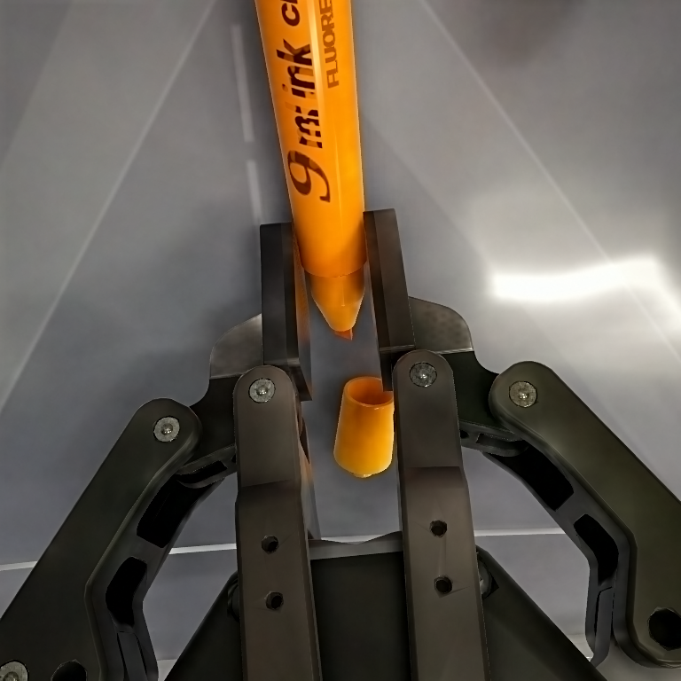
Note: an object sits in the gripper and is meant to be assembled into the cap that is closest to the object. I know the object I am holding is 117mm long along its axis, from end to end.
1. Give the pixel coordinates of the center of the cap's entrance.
x=370, y=391

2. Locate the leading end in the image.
x=345, y=337

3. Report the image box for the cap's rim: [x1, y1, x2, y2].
[347, 378, 393, 404]

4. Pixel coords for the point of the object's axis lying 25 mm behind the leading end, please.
x=336, y=261

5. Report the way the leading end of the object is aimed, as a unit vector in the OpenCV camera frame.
[0.10, 0.75, 0.65]

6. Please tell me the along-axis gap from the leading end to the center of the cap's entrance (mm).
19.5

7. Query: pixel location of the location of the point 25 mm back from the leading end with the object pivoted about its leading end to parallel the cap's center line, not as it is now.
x=354, y=253

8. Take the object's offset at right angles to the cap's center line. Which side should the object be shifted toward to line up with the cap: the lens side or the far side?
the far side

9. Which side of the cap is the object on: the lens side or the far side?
the lens side

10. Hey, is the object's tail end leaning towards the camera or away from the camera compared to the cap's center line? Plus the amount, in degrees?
11° towards

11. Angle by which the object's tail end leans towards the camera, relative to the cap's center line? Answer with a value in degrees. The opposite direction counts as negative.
11

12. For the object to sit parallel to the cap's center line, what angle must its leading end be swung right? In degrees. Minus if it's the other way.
-9

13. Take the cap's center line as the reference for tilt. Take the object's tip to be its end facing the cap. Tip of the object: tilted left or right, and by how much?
Right by 9°

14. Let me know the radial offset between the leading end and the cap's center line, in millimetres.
9.5
